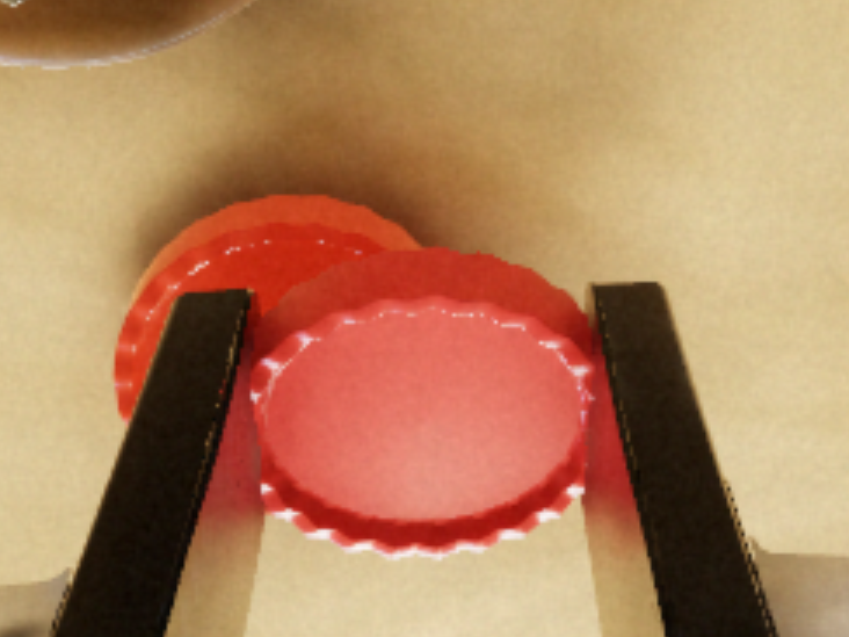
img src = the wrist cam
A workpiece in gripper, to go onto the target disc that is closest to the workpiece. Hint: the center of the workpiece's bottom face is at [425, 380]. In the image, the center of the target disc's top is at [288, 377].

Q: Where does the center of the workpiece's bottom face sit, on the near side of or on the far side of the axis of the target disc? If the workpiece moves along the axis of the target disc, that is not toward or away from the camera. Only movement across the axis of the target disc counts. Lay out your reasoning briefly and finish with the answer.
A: Leading end at [425, 380], target disc at [288, 377]
Gap along the axis ≈ 7.4 mm
Pushed straight on, it lands at [422, 329]
Its miss has a component of 46.0 px to the near side
Scale that way ≈ 9.32 px/mm
Offset = 46.0 / 9.32 = 4.9 mm
Final answer: Near side

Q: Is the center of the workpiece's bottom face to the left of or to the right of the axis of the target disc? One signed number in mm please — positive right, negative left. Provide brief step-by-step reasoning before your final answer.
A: Leading end at [425, 380], target disc at [288, 377]
Gap along the axis ≈ 7.4 mm
Pushed straight on, it lands at [422, 329]
Its miss has a component of 132.2 px right
Scale that way ≈ 10.83 px/mm
Offset = 132.2 / 10.83 = 12.2 mm
Final answer: 12.2

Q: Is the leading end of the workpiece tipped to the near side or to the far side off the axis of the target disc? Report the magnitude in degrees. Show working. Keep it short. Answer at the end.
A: If it were straight, the workpiece would be seen about 37° from end-on
It's seen about 49° from end-on
Its tail end leans 49 - 37 = 12° to the far side, so its leading end points to the near side
Final answer: Near side, 12°
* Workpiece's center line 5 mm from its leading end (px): [424, 429]
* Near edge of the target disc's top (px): [291, 223]
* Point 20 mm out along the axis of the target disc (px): [268, 544]
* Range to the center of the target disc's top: 11.7 cm
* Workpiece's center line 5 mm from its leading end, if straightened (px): [427, 418]
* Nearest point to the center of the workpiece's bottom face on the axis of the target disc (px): [282, 431]
